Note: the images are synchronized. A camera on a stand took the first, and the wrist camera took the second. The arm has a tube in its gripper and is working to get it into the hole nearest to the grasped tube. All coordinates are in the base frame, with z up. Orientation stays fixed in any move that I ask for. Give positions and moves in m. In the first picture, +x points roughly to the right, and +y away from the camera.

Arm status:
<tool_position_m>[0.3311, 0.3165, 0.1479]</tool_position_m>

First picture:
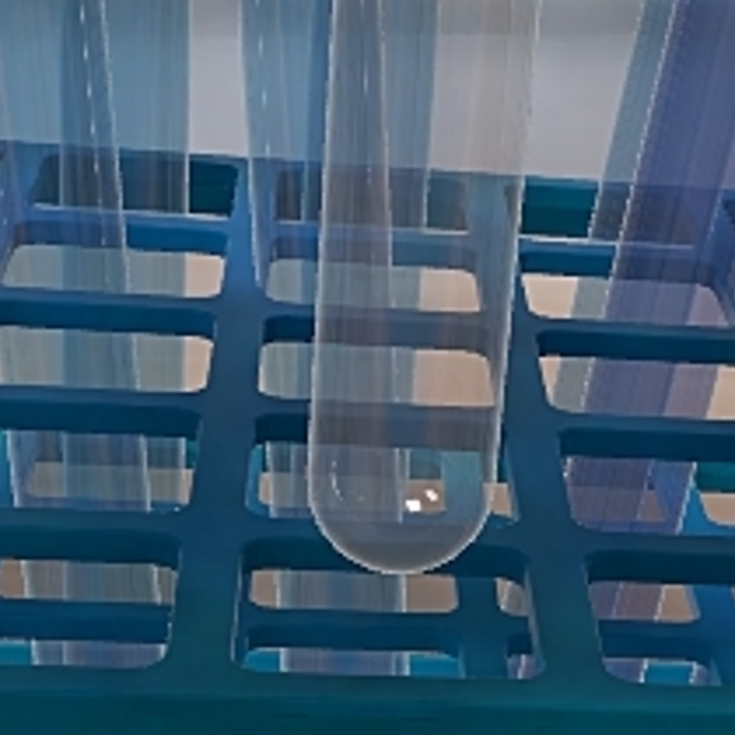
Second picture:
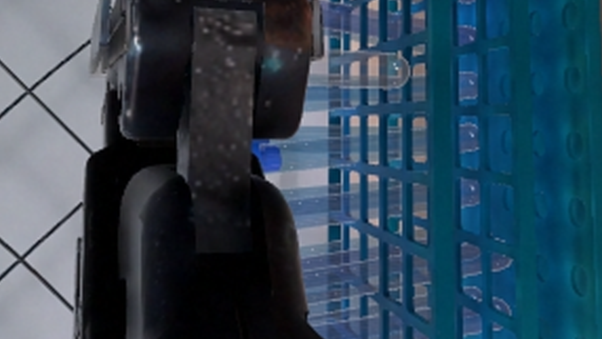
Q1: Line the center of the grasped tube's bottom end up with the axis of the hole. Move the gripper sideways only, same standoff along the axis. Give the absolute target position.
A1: [0.3307, 0.3136, 0.1479]
